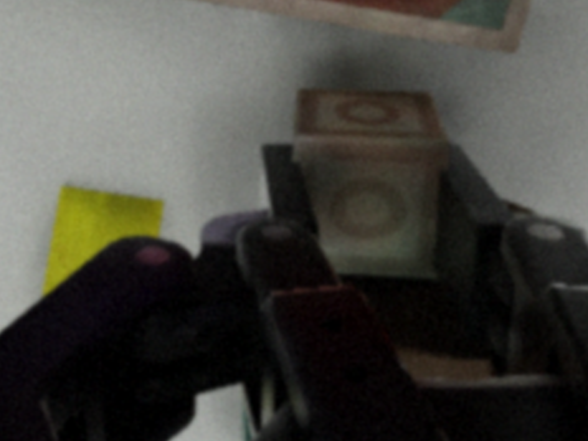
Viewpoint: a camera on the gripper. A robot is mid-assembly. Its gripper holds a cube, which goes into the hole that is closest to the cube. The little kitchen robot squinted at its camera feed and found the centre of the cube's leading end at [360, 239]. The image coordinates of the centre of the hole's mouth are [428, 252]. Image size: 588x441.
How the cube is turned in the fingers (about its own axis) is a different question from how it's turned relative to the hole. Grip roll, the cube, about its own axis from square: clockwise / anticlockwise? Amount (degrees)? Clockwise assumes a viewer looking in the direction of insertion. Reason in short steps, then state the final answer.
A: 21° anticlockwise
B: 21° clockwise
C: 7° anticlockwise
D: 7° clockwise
Across its leading end, its midline runs from [291, 236] to [429, 243]
Square in the fingers, that would run from [292, 240] to [428, 239]
So it's rolled about 7° clockwise
=> D
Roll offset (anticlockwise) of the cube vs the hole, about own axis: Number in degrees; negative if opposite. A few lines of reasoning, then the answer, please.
Across its leading end, its midline runs from [291, 236] to [429, 243]
Matched to the hole, that would run from [292, 240] to [428, 239]
So it's rolled about 7° clockwise
=> -7
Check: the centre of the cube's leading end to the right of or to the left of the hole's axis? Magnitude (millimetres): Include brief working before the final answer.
Leading end at [360, 239], hole at [428, 252]
Gap along the axis ≈ 2.4 mm
Pushed straight in, it lands at [359, 249]
Its miss has a component of 69.3 px to the left
Scale that way ≈ 4.82 px/mm
Offset = 69.3 / 4.82 = 14.4 mm
=> left, 14.4 mm
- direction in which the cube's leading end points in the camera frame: [0.01, 0.95, 0.32]
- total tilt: 0°
